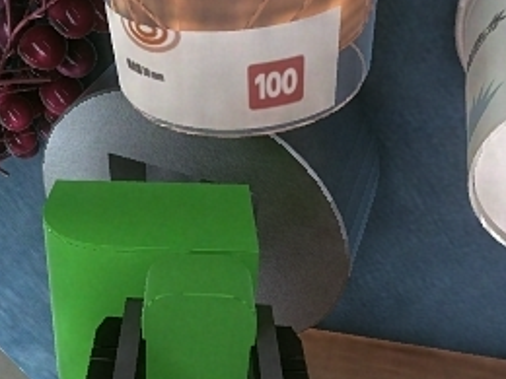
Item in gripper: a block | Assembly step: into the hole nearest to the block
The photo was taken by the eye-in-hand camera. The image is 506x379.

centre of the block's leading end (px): (150, 262)
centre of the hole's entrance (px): (179, 230)
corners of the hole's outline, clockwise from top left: (107, 152), (259, 194), (246, 303), (117, 258)
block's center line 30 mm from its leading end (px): (144, 319)
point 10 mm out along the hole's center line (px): (169, 246)
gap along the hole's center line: 40.4 mm
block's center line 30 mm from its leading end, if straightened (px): (108, 328)
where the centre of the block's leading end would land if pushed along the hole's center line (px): (196, 190)
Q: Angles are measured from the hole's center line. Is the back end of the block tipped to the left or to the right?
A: right
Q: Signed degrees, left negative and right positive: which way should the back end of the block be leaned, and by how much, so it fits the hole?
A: -14.3°
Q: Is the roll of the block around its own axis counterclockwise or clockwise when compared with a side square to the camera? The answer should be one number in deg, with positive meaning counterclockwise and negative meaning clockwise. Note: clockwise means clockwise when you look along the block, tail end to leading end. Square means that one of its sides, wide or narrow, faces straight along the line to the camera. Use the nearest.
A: 5.8
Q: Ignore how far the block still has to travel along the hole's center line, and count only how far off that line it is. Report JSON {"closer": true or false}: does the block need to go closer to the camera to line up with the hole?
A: {"closer": false}
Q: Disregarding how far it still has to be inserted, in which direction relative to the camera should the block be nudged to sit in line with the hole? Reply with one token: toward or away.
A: away
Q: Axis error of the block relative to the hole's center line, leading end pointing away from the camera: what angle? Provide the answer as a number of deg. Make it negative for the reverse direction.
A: 22.0
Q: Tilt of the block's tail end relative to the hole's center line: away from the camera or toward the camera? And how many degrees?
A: toward, 22.0°
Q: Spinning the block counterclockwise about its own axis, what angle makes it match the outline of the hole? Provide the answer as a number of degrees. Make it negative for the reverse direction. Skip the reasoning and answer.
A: -2.4
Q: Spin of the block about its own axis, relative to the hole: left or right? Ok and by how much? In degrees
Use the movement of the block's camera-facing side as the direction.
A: left, 2.4°
